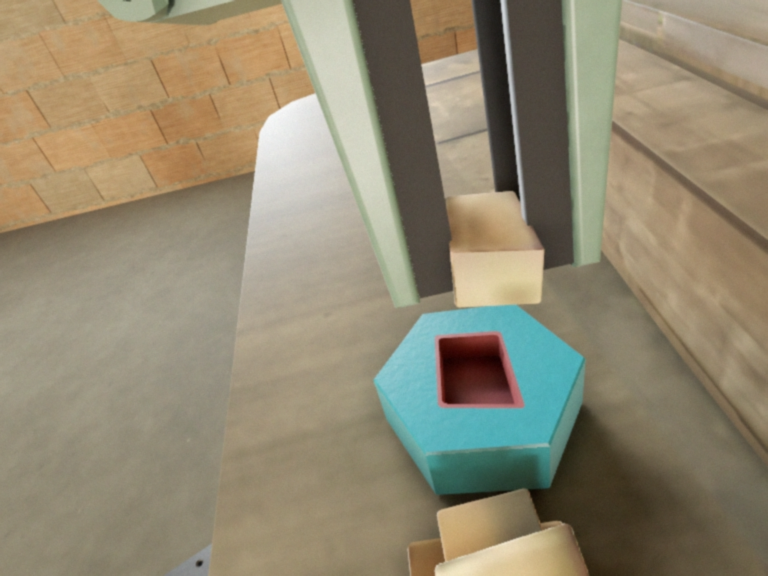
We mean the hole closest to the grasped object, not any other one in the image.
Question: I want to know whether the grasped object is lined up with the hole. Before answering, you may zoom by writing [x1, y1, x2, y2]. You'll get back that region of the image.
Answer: [330, 130, 670, 470]
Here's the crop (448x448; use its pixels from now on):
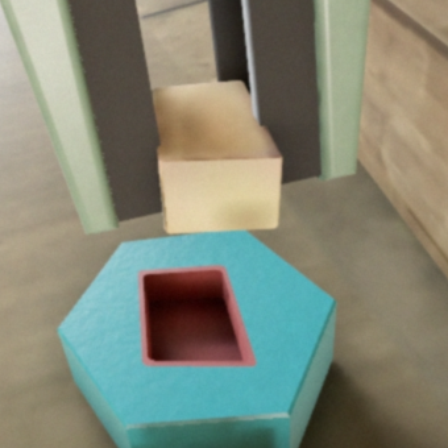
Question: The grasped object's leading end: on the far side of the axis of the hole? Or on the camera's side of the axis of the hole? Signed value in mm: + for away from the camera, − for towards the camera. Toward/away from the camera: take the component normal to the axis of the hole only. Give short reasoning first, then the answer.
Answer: Bottom at (212, 189), hole at (191, 313)
Gap along the axis ≈ 29.3 mm
Pushed straight in, it lands at (224, 321)
Its miss has a component of 10.3 px towards the camera
Scale that way ≈ 4.4 px/mm
Offset = 10.3 / 4.4 = 2.3 mm
=> -2.3
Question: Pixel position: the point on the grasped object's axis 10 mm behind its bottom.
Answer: (206, 132)
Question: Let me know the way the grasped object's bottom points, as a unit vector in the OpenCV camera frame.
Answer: [0.21, 0.77, 0.61]
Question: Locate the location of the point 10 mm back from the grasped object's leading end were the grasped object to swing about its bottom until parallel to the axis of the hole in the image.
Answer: (207, 132)
